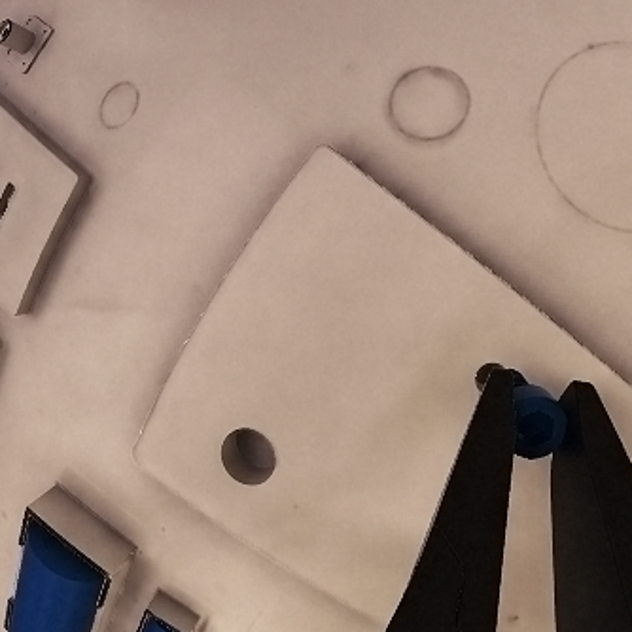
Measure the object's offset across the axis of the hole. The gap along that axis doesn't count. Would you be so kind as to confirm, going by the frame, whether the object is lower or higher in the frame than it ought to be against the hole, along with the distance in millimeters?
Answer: Higher, 3 mm

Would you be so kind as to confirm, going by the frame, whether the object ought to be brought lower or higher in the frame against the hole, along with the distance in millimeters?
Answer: Lower, 3 mm

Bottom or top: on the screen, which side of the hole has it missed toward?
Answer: top

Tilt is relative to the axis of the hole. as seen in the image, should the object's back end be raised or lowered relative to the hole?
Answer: it should be raised.

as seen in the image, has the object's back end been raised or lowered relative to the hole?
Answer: it's been lowered.

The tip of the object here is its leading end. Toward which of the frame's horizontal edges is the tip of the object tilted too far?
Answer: Toward the top edge

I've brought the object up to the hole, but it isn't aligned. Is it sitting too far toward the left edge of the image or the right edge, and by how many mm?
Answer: The right edge, 2 mm

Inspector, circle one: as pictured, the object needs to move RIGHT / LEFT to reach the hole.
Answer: Left

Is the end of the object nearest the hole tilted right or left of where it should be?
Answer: left
